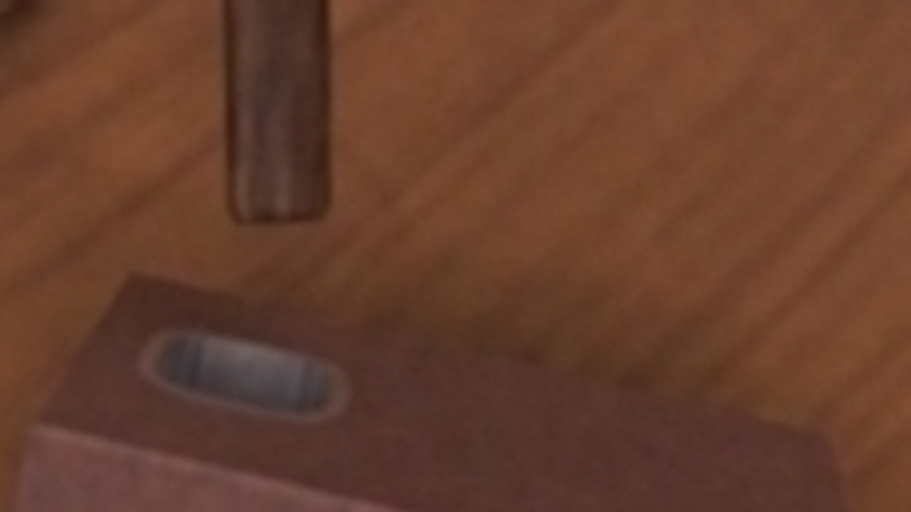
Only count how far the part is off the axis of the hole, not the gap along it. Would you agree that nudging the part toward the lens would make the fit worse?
Yes
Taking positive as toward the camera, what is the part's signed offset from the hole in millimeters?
+4.5 mm
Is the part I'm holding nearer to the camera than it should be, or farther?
It's nearer than it should be.
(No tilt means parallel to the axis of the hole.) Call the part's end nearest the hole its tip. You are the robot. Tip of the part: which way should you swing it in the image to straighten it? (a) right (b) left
b
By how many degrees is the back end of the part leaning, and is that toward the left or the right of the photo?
14°, toward the left.
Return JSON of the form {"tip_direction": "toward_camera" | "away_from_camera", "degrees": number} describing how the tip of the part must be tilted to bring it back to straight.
{"tip_direction": "away_from_camera", "degrees": 16}
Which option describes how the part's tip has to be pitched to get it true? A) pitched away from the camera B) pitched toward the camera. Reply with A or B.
A
